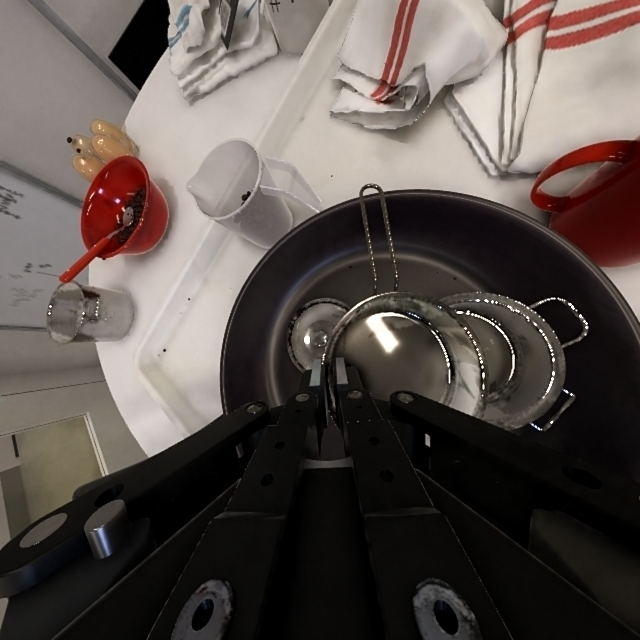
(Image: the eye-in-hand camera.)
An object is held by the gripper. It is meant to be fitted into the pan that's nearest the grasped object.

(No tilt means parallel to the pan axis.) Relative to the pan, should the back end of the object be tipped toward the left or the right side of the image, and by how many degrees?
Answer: Toward the left side, 20 degrees
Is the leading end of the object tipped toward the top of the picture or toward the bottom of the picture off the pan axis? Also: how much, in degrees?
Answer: 2 deg down
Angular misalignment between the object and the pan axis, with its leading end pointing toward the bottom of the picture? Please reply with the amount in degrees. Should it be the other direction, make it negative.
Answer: 2
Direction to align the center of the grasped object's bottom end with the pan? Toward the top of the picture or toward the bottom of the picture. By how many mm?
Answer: 10 mm down
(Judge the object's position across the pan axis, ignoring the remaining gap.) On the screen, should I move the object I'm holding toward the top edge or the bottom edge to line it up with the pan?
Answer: bottom
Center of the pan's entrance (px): (376, 377)
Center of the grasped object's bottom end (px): (389, 369)
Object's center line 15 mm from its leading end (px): (399, 372)
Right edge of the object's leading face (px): (450, 369)
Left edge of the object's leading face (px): (327, 368)
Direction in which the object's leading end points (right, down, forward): [-0.04, 0.12, 0.99]
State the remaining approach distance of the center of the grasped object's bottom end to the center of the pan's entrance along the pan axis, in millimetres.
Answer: Unclear from nearly end-on: probably 15 to 33 mm. A side view would help.
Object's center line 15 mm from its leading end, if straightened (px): (390, 372)
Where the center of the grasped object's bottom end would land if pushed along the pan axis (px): (388, 365)
